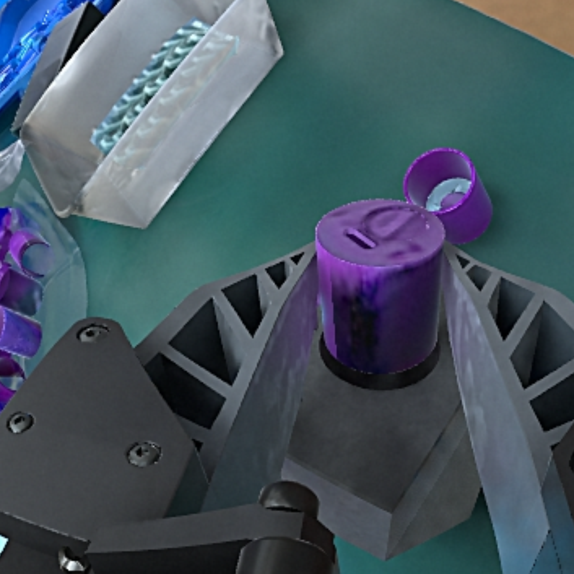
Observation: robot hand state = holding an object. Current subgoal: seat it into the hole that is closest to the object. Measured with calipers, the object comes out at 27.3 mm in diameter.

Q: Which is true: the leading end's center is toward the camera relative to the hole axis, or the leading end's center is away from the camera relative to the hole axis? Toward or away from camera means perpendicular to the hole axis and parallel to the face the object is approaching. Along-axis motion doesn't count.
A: Away
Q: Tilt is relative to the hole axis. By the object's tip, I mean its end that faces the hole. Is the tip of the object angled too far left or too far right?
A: Too far right
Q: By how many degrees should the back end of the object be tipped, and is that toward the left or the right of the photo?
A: 3.0°, toward the right.
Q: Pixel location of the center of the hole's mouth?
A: (379, 345)
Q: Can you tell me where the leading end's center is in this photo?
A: (380, 333)
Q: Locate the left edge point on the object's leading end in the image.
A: (324, 331)
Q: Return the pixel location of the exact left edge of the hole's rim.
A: (319, 340)
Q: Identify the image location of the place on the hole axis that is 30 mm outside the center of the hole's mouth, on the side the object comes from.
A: (386, 242)
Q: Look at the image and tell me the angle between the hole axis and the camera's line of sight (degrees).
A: 45.6 degrees
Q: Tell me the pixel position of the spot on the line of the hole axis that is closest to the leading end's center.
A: (380, 340)
